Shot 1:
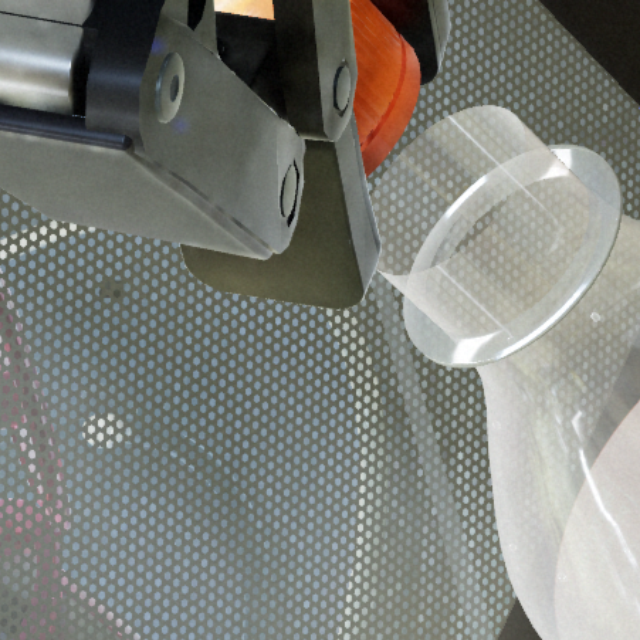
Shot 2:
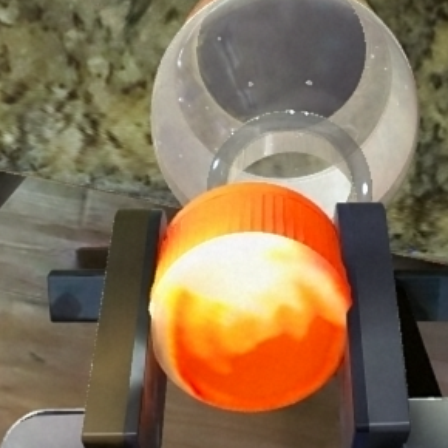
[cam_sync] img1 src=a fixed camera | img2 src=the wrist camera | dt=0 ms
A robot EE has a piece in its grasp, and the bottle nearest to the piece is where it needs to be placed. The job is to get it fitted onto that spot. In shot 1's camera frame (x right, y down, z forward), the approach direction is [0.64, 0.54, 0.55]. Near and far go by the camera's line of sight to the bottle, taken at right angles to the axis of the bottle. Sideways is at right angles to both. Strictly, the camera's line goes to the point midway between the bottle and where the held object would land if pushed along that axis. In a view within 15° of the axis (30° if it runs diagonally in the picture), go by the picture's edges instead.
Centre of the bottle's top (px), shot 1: [506, 250]
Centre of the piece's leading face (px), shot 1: [315, 129]
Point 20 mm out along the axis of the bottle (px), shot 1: [407, 156]
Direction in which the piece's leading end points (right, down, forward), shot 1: [0.59, 0.57, 0.58]
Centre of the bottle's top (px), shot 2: [289, 192]
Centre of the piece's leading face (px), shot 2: [251, 268]
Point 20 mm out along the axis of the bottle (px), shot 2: [292, 232]
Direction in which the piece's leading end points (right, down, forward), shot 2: [-0.05, -0.31, 0.95]
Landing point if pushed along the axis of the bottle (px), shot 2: [256, 191]
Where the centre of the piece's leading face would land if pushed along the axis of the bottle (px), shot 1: [491, 293]
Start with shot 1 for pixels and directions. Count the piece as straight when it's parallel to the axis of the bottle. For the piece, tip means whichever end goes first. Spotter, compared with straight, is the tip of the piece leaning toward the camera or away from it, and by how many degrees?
Away from the camera, 2°
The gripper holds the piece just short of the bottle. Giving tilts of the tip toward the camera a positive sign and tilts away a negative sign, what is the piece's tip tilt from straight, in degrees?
-2°
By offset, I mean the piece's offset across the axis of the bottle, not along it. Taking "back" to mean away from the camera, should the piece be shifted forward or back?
back
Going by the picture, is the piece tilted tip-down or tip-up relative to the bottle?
tip-down
